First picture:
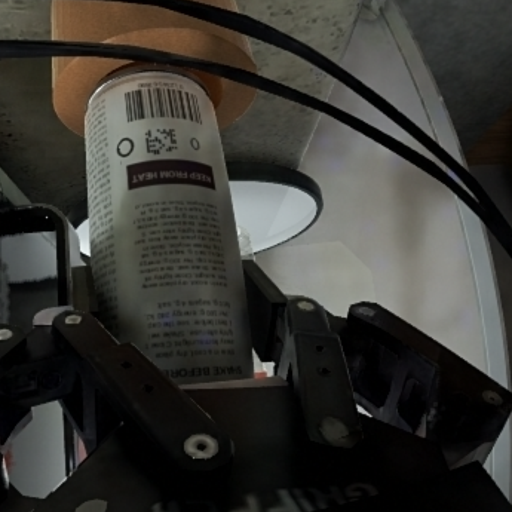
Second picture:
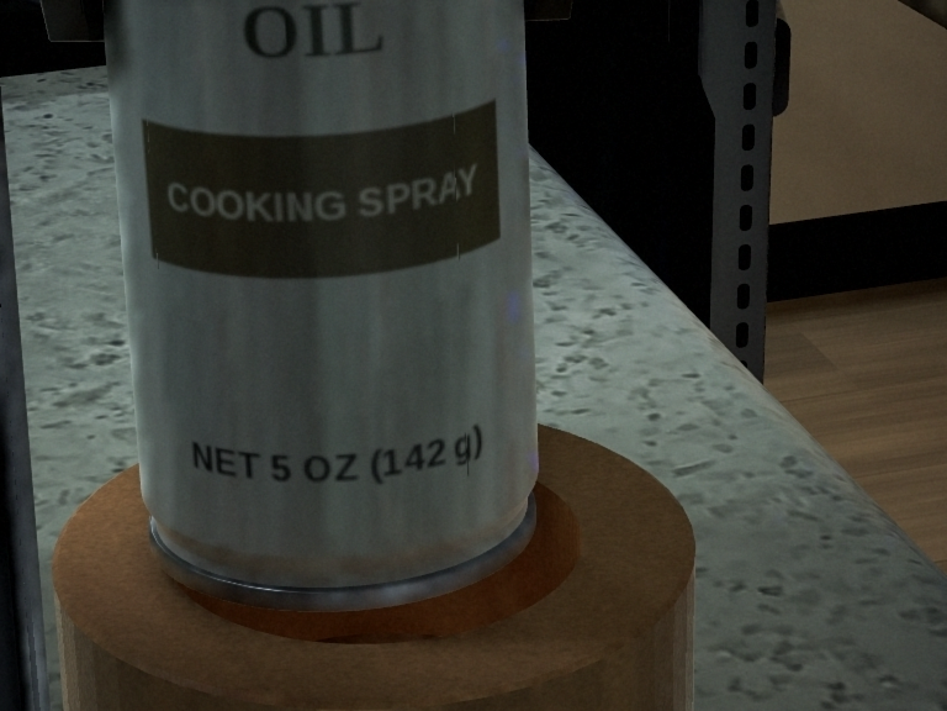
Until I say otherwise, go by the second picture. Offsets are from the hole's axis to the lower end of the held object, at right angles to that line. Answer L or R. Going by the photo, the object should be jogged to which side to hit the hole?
R

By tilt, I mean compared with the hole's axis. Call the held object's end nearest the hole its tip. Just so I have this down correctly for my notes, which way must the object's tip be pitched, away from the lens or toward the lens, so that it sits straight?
Away

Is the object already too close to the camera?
Yes
